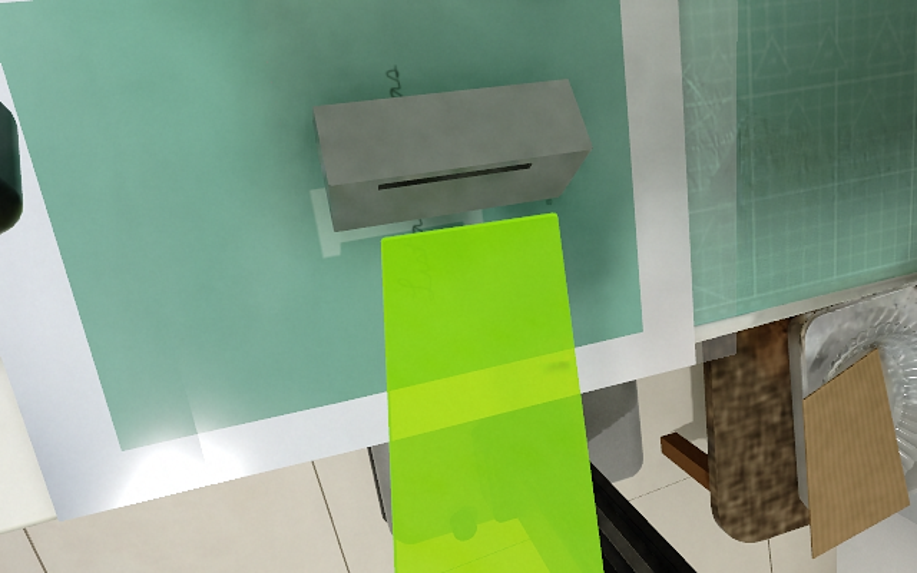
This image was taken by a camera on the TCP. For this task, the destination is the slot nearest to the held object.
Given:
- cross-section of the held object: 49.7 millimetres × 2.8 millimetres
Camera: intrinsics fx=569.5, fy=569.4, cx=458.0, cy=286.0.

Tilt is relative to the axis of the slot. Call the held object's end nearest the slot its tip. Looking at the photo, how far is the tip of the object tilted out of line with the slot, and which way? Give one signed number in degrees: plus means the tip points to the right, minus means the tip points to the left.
10°

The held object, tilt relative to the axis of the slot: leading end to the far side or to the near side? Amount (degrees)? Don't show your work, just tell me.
Near side, 1°

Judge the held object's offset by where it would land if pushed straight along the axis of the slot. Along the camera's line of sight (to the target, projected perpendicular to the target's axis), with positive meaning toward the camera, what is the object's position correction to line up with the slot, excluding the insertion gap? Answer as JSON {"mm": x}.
{"mm": -15.4}

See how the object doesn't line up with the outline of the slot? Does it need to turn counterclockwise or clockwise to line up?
clockwise

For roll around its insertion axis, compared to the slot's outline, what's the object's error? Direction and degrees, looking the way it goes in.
Counterclockwise 21°
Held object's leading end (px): (467, 226)
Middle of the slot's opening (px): (457, 176)
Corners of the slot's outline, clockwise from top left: (378, 184), (532, 162), (529, 168), (378, 190)
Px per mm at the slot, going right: 3.2
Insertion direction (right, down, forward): [-0.24, -0.93, 0.29]
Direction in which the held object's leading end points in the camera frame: [-0.07, -0.96, 0.26]
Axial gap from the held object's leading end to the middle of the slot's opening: 23.8 mm
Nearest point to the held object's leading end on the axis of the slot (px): (476, 244)
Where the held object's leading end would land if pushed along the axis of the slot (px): (447, 153)
